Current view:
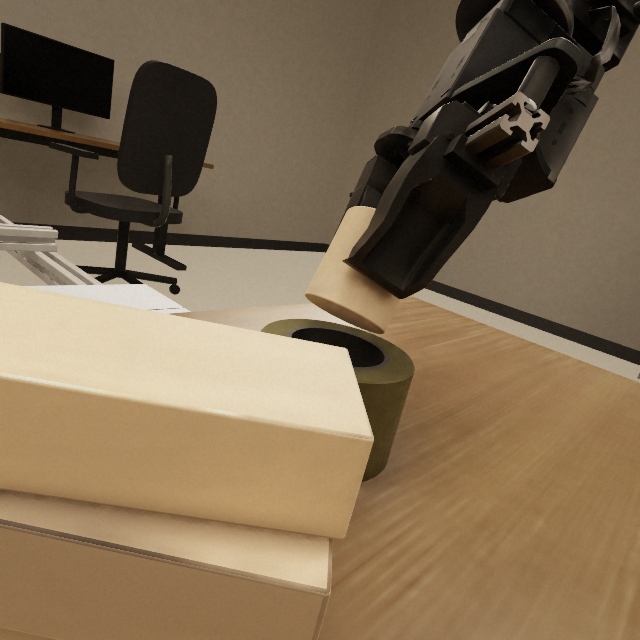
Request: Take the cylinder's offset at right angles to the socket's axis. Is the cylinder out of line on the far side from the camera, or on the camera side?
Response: On the camera side, 4 mm.

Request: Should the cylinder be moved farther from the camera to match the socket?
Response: Yes

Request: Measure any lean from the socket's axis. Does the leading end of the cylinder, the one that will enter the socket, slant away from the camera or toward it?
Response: toward

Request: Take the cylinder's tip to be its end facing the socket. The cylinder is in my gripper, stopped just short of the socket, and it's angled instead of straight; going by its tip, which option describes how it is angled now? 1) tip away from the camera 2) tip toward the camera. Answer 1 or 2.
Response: 2

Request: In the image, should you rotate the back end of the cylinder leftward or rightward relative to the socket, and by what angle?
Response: Leftward, 12°

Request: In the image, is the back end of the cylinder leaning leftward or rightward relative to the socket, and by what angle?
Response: Rightward, 12°
